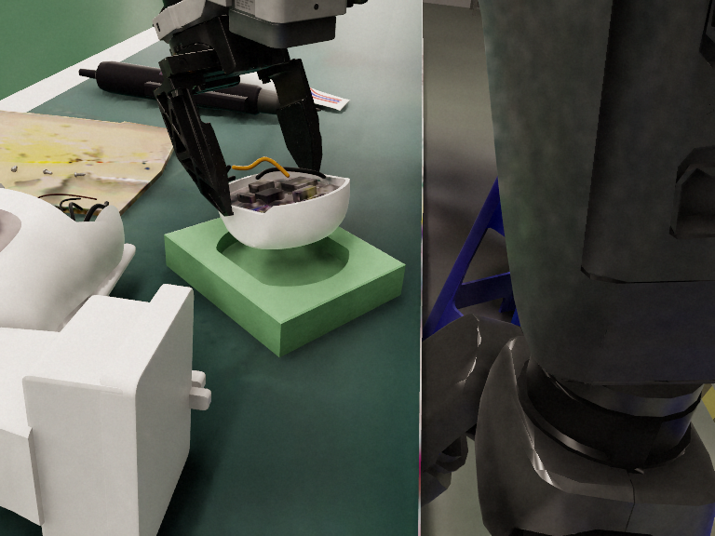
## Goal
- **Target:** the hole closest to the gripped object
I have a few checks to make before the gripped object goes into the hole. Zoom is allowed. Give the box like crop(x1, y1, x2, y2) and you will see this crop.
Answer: crop(120, 80, 400, 360)
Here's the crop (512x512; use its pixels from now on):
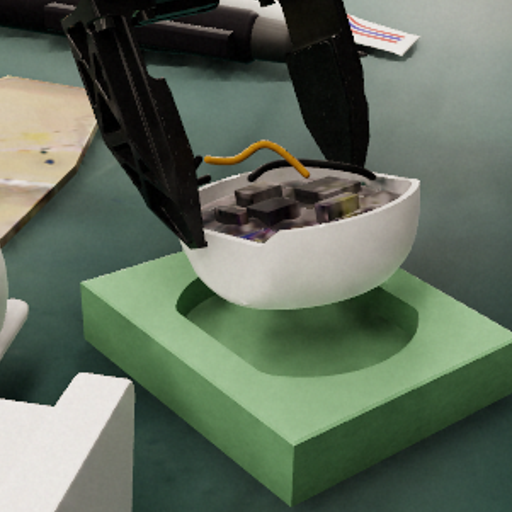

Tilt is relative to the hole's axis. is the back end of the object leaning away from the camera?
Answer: yes

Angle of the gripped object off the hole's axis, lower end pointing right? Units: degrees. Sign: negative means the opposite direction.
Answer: 11

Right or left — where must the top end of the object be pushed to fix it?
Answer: It must be pushed to the right.

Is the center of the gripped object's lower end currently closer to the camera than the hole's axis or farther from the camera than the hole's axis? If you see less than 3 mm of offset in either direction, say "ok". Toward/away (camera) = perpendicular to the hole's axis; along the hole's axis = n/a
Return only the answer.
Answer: Farther

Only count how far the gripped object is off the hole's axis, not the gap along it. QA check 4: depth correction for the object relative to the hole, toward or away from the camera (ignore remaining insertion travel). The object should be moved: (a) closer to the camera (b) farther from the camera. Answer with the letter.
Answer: a
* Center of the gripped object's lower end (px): [308, 275]
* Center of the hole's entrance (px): [299, 310]
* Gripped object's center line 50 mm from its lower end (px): [284, 129]
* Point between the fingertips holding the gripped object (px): [280, 219]
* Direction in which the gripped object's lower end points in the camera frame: [0.10, 0.91, 0.40]
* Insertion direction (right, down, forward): [-0.10, 0.85, 0.52]
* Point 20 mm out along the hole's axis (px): [301, 257]
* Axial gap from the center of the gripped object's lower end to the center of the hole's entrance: 11 mm
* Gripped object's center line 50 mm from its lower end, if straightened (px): [314, 136]
